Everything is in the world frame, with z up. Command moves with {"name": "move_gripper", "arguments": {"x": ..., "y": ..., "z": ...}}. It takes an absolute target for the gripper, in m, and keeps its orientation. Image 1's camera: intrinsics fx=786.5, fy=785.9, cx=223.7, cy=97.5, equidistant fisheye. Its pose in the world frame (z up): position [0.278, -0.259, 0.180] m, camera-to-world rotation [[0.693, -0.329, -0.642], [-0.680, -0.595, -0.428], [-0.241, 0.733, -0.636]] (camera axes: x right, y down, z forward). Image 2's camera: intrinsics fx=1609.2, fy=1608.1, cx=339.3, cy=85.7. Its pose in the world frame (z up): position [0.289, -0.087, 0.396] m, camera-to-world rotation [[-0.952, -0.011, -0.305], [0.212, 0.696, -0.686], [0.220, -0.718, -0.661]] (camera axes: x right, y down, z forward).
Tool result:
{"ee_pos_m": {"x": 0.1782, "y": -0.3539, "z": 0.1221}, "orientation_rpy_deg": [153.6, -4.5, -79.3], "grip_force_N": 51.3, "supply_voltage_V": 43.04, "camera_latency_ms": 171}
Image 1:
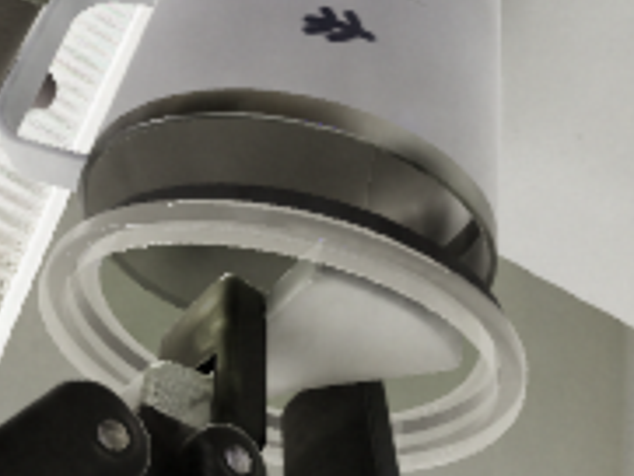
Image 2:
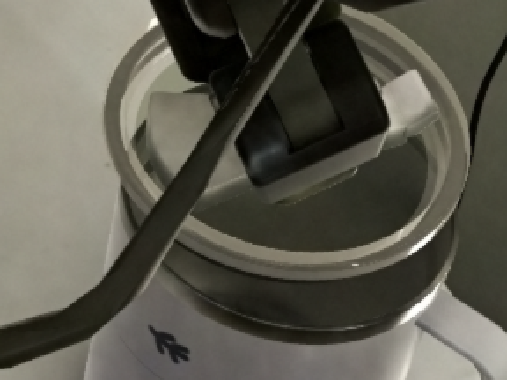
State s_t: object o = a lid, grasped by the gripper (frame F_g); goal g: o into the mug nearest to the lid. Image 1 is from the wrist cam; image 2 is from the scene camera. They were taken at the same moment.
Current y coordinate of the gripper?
-0.3539
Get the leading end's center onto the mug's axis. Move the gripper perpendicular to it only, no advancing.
{"name": "move_gripper", "arguments": {"x": 0.1715, "y": -0.3546, "z": 0.1221}}
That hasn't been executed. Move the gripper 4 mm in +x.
{"name": "move_gripper", "arguments": {"x": 0.1822, "y": -0.3539, "z": 0.1221}}
